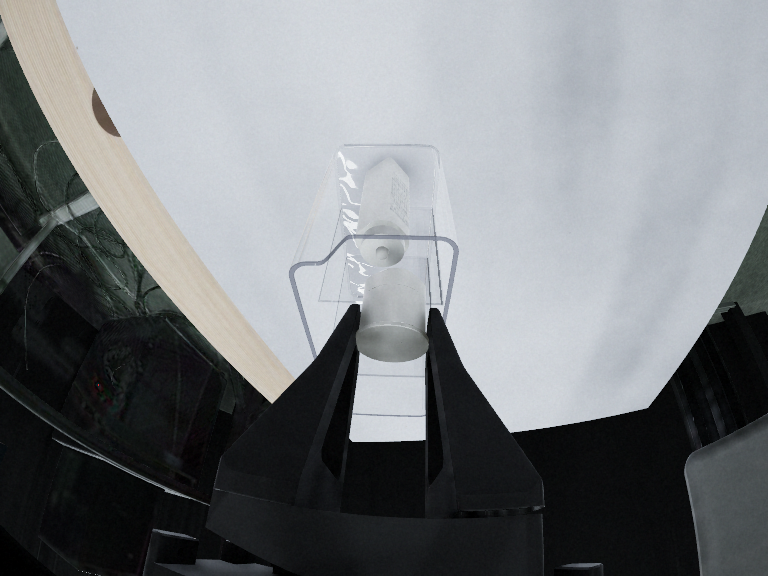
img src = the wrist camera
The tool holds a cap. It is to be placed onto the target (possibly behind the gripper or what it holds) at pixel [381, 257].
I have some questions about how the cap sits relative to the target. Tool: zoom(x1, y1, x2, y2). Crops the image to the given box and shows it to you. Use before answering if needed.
zoom(330, 230, 490, 390)
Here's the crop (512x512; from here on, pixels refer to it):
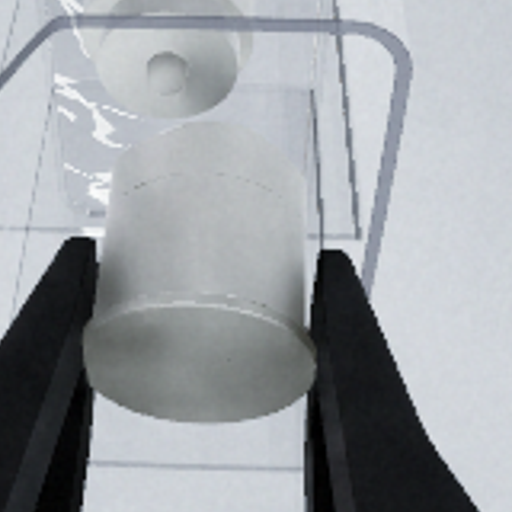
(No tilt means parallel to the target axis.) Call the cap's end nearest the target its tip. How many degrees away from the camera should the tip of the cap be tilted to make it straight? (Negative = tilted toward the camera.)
4°
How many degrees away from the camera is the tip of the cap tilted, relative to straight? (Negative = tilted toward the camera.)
-4°
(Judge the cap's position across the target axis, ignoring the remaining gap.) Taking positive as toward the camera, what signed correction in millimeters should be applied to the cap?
+2.2 mm
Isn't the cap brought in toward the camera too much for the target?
No
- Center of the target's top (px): (165, 86)
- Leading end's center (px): (208, 186)
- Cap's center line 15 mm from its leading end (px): (201, 286)
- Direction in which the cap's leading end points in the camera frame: [0.07, -0.78, 0.63]
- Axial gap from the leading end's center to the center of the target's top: 15.5 mm
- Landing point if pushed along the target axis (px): (211, 101)
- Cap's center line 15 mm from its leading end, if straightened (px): (204, 280)
